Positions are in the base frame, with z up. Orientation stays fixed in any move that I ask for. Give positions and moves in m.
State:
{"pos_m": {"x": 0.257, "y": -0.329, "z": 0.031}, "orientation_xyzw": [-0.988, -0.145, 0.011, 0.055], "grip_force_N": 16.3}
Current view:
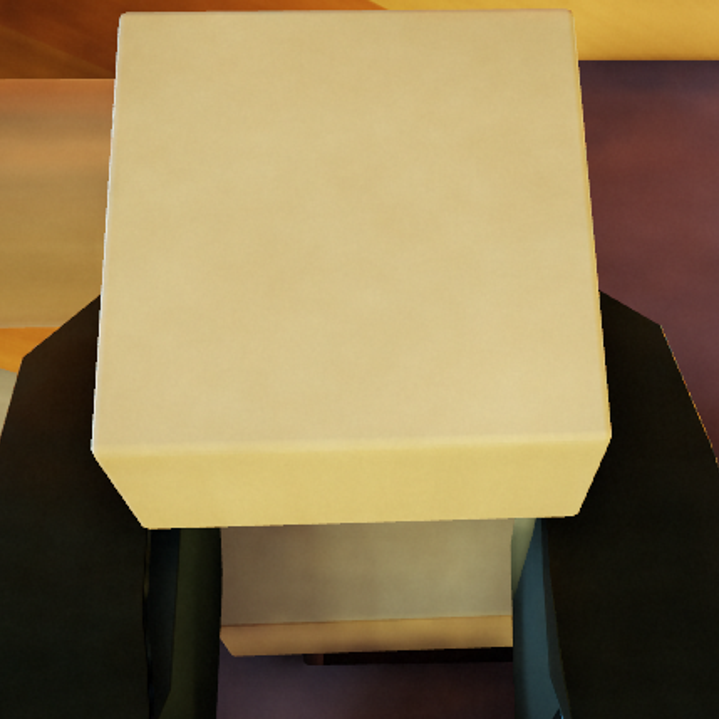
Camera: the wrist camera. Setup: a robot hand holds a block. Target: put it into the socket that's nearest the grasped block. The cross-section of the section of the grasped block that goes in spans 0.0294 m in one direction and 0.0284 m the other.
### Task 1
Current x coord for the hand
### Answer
0.257 m
